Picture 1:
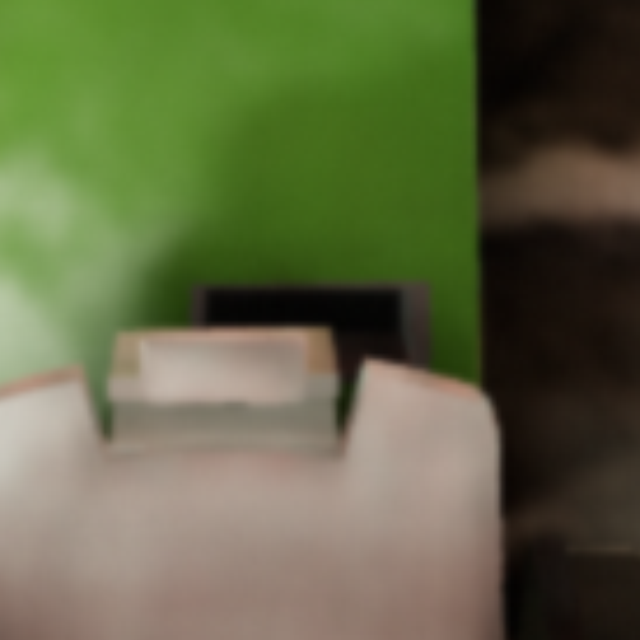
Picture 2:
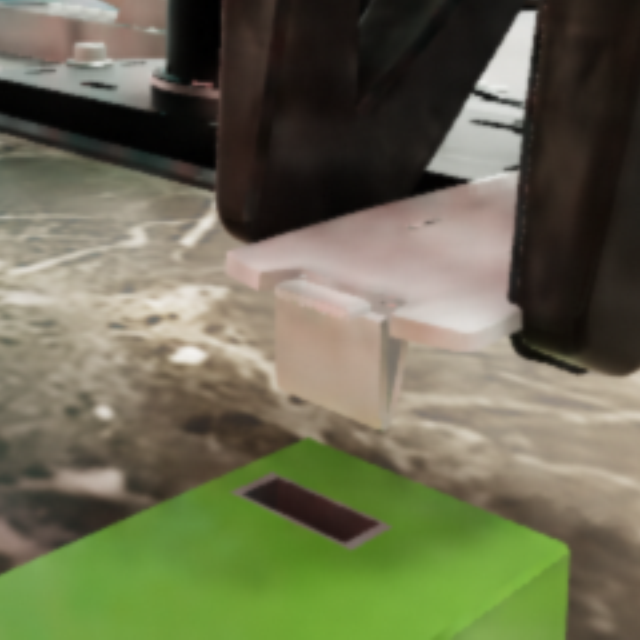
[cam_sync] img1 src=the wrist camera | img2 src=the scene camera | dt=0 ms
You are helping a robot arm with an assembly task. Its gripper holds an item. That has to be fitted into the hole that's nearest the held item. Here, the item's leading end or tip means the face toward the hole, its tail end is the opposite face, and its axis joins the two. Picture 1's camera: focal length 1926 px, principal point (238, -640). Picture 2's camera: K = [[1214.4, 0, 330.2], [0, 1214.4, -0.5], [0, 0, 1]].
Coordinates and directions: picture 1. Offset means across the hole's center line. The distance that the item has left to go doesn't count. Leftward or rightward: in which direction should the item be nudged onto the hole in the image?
Rightward

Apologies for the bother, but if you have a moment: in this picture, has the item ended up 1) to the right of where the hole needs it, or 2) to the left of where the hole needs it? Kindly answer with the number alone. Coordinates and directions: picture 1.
2

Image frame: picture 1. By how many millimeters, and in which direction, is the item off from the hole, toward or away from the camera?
4 mm toward the camera
